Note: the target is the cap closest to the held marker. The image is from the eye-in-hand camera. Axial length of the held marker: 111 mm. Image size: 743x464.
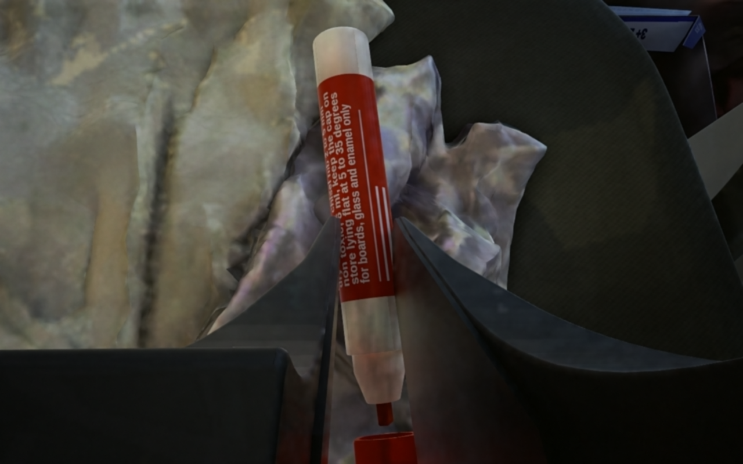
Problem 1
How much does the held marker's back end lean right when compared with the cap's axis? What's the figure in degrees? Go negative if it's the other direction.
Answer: -1

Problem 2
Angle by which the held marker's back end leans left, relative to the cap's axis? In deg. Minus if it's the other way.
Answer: 1

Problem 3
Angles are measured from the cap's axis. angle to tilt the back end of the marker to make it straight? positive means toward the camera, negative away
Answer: -7°

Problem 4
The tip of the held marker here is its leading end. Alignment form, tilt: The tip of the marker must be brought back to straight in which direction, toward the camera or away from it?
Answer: The tip must be brought back 7° toward the camera.

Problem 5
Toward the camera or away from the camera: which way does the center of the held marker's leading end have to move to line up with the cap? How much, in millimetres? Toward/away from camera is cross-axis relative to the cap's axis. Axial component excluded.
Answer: Hard to tell from this view: somewhere between 10.0 mm toward and 3.0 mm away. A closer look or another angle would help.

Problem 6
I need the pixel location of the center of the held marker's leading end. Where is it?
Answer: [386, 424]

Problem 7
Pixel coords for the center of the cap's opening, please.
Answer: [386, 436]

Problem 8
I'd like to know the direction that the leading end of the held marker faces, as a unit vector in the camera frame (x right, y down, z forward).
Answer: [0.12, 0.98, -0.17]

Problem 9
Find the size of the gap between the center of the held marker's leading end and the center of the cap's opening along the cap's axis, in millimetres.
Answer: 2.8 mm

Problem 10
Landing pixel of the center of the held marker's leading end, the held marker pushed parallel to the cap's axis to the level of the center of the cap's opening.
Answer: [387, 435]

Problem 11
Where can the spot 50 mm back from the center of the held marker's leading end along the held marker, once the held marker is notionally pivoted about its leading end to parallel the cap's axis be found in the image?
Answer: [368, 243]
